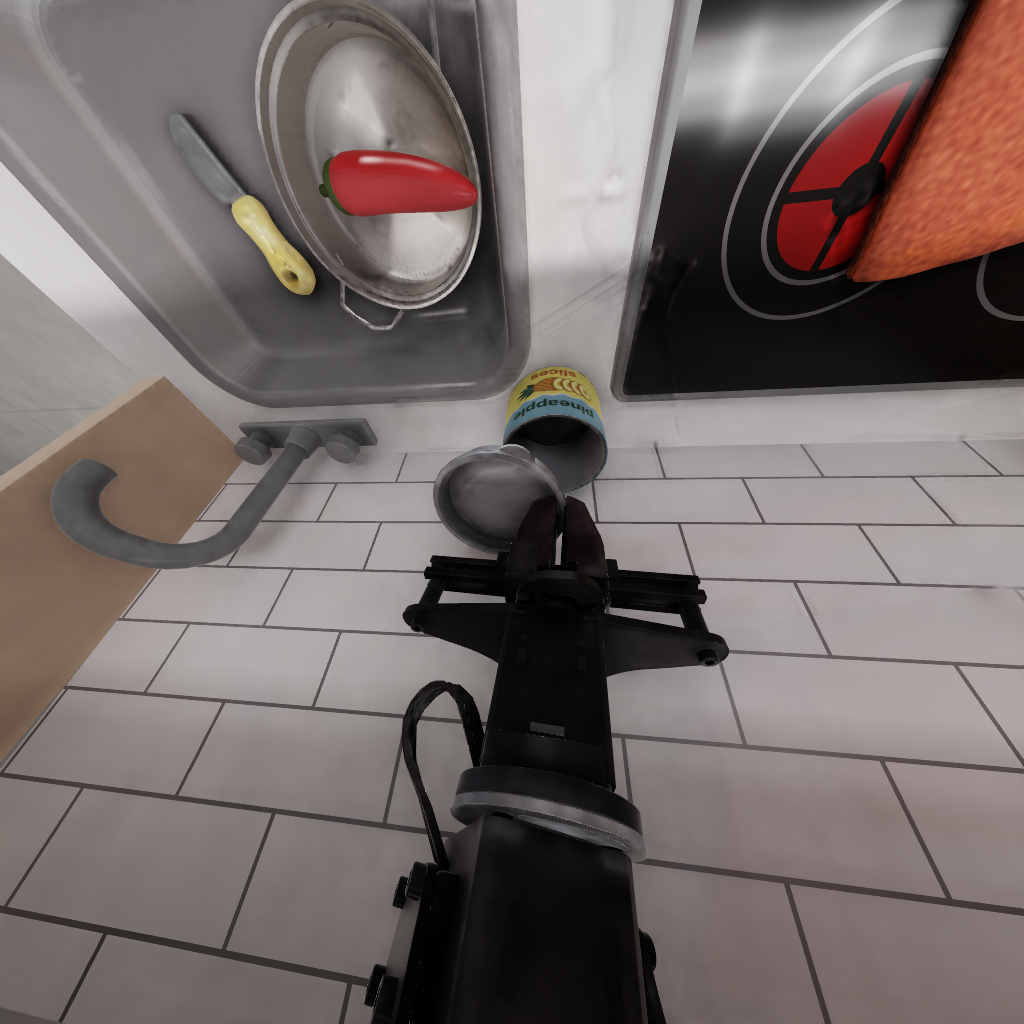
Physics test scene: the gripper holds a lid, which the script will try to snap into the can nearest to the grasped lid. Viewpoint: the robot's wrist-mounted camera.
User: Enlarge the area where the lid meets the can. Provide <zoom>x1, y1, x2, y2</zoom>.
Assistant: <zoom>340, 220, 710, 590</zoom>
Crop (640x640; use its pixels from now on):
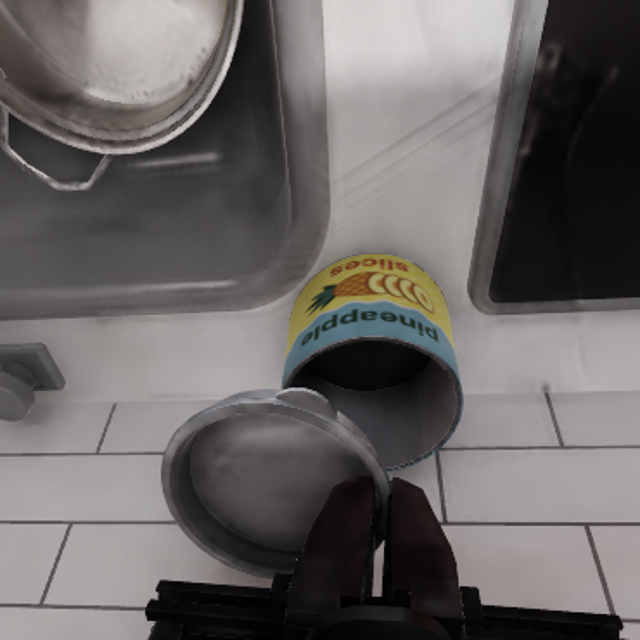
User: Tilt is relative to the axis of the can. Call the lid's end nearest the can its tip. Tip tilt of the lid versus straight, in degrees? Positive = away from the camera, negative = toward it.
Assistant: +10.4°
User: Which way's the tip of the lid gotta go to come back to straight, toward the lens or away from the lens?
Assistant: Toward
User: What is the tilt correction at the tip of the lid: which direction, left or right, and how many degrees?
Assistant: Left, 5.5°
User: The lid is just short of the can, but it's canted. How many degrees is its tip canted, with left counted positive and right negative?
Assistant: -5.5°
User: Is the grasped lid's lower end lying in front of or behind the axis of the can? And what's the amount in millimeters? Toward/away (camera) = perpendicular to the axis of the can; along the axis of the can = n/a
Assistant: 9.8 mm in front
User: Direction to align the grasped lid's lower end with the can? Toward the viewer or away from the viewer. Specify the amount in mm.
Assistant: 9.8 mm away
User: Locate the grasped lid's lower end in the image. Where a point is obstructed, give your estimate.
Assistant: (281, 478)
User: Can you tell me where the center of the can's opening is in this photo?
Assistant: (367, 414)
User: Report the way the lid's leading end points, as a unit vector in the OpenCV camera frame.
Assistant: [0.17, -0.66, 0.73]
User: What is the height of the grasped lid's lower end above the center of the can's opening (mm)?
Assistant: 39.7
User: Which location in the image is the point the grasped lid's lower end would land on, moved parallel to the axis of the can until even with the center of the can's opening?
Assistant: (292, 388)
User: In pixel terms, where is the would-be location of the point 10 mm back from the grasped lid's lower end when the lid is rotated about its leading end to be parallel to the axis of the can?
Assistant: (277, 505)
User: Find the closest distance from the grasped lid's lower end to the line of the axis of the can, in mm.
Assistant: 28.1
